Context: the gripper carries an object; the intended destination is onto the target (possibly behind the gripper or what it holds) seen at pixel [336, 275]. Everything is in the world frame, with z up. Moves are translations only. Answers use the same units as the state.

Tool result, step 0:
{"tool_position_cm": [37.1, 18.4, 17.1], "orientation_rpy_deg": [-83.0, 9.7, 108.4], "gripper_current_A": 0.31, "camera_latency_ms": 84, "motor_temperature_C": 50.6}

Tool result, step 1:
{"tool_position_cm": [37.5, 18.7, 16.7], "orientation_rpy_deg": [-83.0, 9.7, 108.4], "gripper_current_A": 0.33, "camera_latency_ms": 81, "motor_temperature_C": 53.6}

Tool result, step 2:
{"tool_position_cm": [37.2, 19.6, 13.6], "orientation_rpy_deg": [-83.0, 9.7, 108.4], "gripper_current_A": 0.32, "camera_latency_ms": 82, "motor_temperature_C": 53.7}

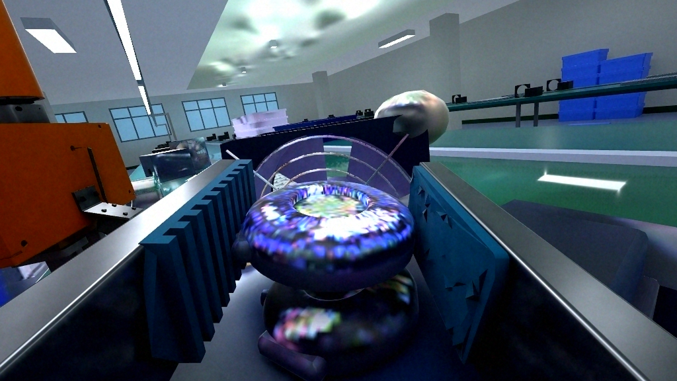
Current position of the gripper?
[37.2, 19.6, 13.6]

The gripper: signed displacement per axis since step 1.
[-0.3, 0.9, -3.1]

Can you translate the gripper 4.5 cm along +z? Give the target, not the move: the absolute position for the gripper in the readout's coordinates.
[37.2, 19.6, 18.1]

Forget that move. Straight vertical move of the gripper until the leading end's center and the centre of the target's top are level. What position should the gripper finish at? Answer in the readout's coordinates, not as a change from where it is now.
[37.2, 19.6, 12.4]
